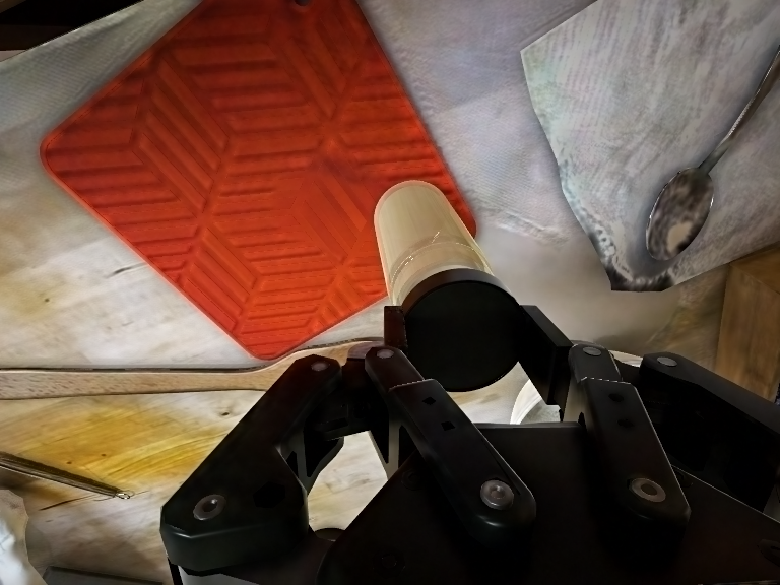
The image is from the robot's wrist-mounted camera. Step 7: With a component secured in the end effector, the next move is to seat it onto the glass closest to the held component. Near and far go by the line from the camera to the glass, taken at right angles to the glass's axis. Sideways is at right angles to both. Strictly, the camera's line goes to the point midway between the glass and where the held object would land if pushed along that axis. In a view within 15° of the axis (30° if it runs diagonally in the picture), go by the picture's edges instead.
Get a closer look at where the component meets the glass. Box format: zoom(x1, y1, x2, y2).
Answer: zoom(400, 220, 600, 420)
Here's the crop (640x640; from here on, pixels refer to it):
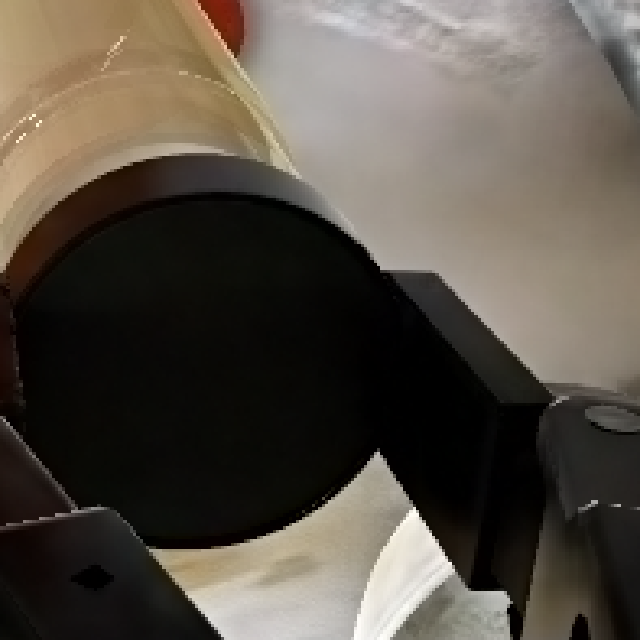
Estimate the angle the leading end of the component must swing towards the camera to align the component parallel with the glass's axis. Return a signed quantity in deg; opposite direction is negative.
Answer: +8.6
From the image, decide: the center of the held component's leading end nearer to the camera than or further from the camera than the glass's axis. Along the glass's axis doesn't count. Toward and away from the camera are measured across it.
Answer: Further
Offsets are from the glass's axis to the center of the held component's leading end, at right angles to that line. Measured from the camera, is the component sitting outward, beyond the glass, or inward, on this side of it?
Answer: Outward
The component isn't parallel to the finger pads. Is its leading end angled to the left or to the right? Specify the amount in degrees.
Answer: Right, 0.2°
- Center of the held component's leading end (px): (183,334)
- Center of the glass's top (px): (154,273)
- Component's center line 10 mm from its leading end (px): (197,375)
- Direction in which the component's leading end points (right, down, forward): [-0.03, -0.41, 0.91]
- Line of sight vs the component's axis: 30.7°
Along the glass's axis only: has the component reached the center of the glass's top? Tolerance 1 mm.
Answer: No
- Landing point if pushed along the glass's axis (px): (166,293)
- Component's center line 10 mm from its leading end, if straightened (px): (203,383)
